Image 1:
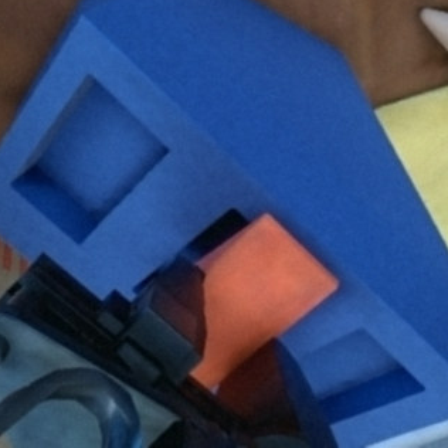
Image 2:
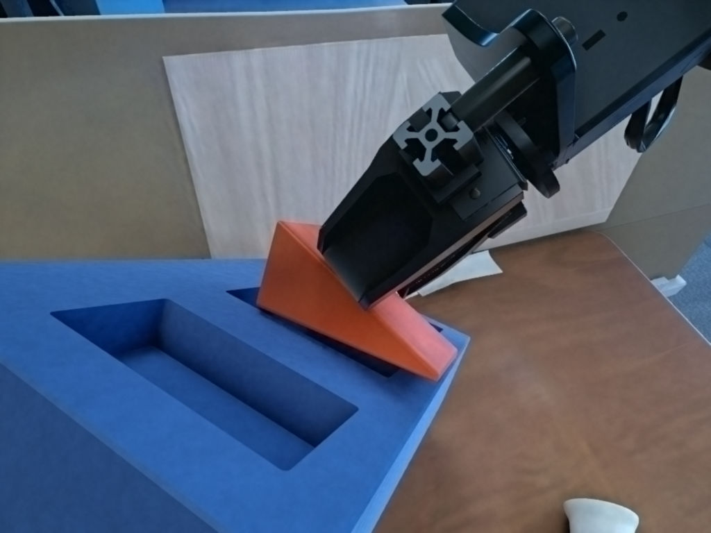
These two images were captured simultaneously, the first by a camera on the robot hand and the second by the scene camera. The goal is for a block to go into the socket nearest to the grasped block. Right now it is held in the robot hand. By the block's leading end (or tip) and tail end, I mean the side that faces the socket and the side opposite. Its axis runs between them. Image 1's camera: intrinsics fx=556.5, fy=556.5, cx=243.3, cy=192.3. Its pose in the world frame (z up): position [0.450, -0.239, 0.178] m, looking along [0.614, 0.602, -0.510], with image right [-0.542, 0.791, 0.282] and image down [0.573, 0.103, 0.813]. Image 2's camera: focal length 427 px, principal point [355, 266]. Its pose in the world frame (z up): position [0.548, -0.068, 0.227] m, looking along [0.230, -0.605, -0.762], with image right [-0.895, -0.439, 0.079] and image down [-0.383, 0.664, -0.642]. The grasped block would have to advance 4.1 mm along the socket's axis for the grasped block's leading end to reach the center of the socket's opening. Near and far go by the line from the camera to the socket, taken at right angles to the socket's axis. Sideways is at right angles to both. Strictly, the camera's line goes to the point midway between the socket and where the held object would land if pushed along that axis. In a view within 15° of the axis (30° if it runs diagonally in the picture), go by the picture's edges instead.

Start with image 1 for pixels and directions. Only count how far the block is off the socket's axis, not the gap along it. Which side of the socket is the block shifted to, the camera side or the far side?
The camera side, 11 mm.

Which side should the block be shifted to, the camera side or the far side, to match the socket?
The far side, 11 mm.

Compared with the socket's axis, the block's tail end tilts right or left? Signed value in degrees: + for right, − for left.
-1

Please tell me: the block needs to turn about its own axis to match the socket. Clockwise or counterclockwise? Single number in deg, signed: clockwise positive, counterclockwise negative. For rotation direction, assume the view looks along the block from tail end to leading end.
0

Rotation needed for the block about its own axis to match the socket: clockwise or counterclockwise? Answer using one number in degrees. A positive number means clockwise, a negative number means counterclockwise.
0

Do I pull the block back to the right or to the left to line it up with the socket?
left

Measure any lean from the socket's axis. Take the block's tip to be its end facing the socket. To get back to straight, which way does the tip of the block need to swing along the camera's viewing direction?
Away from the camera
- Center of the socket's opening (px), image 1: [211, 283]
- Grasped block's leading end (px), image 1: [242, 284]
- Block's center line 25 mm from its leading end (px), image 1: [209, 349]
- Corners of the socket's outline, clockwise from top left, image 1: [130, 289], [232, 206], [307, 276], [194, 345]
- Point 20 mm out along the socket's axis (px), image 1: [187, 328]
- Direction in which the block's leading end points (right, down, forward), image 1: [0.35, -0.58, 0.73]
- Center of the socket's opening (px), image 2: [323, 324]
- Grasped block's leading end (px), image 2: [357, 332]
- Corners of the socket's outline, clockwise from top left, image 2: [224, 291], [276, 284], [416, 354], [390, 379]
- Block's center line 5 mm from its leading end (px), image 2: [362, 317]
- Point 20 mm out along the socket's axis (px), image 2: [344, 267]
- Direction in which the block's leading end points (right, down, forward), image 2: [-0.28, 0.95, 0.15]
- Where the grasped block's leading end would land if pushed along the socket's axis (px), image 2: [353, 344]
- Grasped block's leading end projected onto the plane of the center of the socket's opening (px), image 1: [246, 275]

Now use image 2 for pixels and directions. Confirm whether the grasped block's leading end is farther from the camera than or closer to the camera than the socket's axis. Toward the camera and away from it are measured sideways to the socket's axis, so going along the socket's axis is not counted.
Closer

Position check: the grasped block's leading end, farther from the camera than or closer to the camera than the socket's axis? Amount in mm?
Closer, 8 mm
